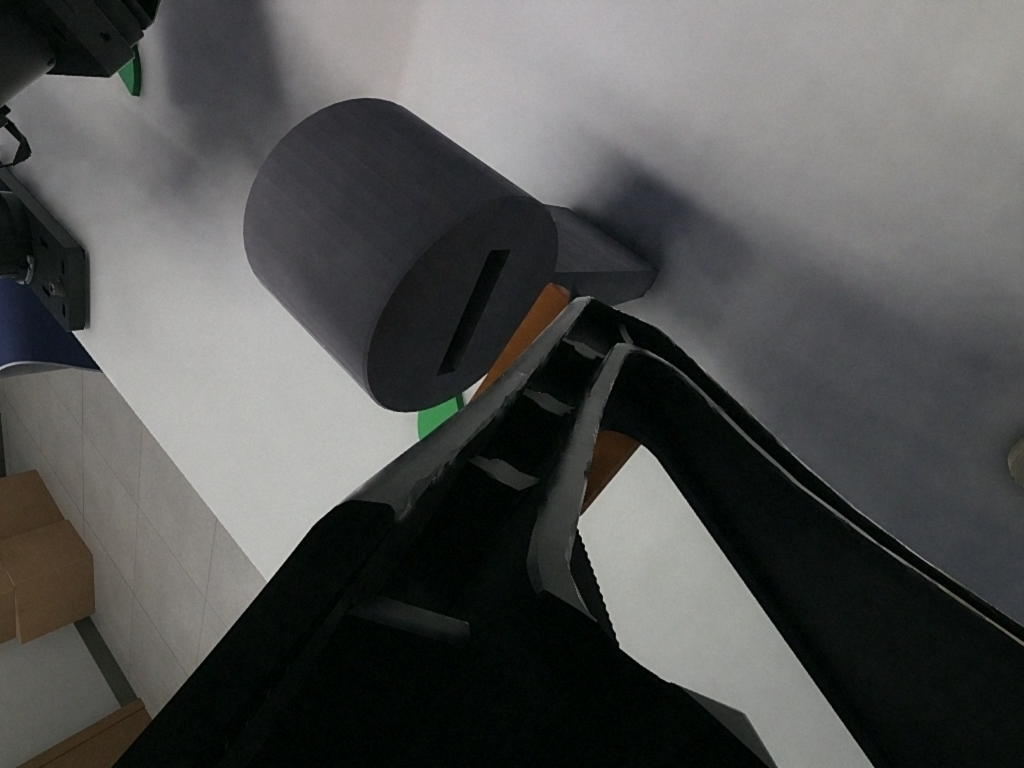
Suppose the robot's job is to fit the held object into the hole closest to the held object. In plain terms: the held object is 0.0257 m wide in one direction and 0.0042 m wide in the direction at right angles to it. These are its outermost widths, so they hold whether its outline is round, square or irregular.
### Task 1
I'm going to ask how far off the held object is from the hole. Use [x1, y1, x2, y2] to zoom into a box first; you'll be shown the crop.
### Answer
[300, 210, 680, 590]
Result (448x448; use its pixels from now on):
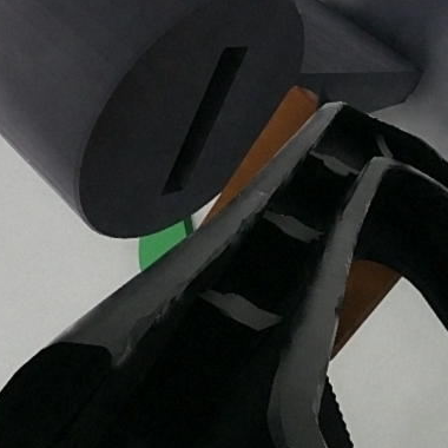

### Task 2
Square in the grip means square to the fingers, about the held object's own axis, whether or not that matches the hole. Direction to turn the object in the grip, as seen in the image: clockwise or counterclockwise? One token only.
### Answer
counterclockwise

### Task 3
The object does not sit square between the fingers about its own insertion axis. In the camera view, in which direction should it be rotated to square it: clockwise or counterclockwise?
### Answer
Counterclockwise
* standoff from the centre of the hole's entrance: 13.2 mm
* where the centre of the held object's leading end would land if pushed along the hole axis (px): (185, 109)
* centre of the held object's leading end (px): (248, 163)
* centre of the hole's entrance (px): (202, 124)
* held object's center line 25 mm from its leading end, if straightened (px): (389, 283)
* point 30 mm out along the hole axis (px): (348, 249)

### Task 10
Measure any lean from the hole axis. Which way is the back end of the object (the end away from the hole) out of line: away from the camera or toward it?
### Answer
Toward it

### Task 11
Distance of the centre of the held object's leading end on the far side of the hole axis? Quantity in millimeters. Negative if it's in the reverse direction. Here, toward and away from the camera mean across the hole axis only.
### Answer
-6.7

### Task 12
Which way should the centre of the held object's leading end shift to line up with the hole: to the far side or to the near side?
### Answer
far side
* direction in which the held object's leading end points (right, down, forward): [-0.64, -0.64, 0.43]

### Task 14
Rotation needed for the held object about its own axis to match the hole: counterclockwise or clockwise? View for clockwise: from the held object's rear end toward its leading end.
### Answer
counterclockwise
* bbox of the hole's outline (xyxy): [160, 46, 249, 196]
